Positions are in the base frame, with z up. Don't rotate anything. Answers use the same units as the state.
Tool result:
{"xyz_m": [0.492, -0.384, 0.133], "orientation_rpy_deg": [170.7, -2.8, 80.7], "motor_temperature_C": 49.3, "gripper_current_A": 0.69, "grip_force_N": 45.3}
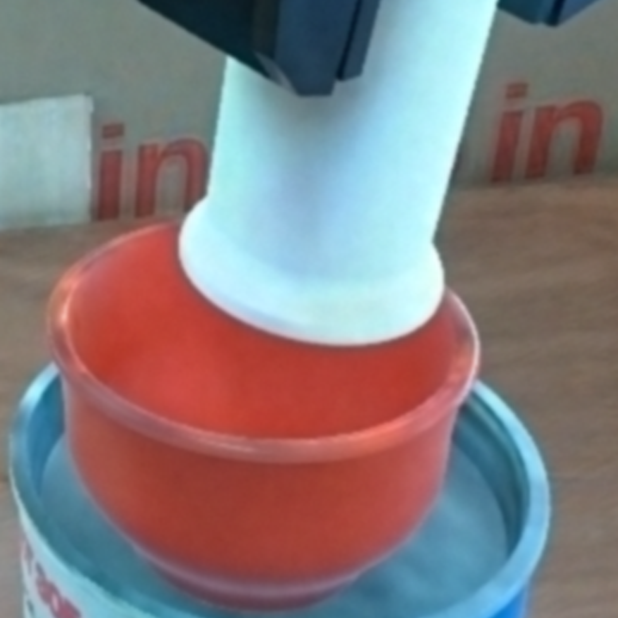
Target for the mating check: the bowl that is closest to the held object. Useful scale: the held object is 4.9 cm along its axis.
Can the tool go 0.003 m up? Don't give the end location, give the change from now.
[0.000, 0.000, 0.003]
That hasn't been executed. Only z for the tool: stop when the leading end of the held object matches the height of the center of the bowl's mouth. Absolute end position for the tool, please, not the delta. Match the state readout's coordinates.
[0.492, -0.384, 0.130]
